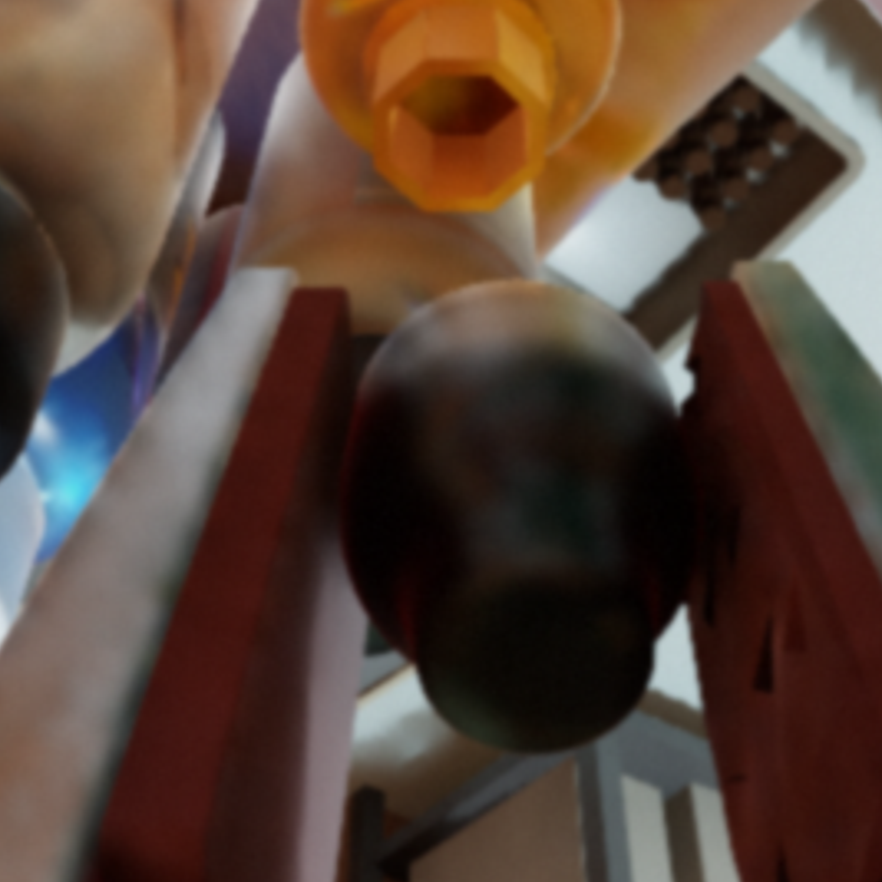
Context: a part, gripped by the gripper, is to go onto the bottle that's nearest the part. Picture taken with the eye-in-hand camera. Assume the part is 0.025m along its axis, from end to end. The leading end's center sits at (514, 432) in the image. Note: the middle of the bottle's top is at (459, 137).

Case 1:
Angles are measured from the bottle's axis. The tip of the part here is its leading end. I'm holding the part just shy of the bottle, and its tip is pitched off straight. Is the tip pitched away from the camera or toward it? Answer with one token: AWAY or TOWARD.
AWAY

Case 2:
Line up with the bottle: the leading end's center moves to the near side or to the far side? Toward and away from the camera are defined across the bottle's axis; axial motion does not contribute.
near side

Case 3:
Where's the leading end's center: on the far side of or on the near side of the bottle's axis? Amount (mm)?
far side, 1 mm

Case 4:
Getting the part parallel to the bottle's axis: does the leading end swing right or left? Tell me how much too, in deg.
0 degrees
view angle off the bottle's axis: 28 degrees
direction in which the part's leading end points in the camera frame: [-0.03, -0.32, 0.95]
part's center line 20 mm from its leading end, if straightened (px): (528, 702)
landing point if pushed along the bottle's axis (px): (499, 152)
